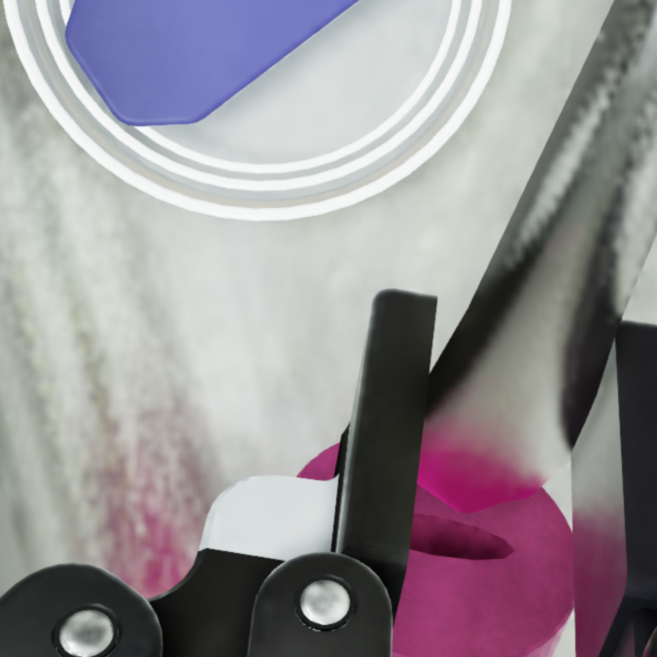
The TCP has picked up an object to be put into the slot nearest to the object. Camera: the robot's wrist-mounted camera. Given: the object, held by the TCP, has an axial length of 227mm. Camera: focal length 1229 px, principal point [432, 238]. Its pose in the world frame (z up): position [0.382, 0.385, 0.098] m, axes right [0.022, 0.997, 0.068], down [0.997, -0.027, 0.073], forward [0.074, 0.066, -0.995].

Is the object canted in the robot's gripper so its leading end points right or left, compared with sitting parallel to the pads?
Left
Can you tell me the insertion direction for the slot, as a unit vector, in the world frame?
[0.84, -0.20, -0.50]
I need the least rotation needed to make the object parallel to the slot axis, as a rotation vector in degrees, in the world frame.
[-6, -20, -1]
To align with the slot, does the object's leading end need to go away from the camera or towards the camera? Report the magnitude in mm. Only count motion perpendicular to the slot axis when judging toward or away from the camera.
Away, 6.4 mm
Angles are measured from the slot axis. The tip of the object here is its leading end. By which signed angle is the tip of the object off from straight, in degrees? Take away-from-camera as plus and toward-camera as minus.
+21°
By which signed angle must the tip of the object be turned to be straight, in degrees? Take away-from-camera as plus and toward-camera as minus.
-21°
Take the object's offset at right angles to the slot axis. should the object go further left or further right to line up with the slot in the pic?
further left
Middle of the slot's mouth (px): [433, 535]
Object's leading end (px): [465, 492]
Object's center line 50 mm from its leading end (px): [552, 300]
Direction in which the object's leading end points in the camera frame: [-0.16, 0.56, 0.81]
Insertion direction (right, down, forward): [-0.22, 0.81, 0.54]
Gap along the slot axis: 16.3 mm
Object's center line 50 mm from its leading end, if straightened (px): [567, 185]
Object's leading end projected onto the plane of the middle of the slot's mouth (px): [439, 572]
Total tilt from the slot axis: 21°
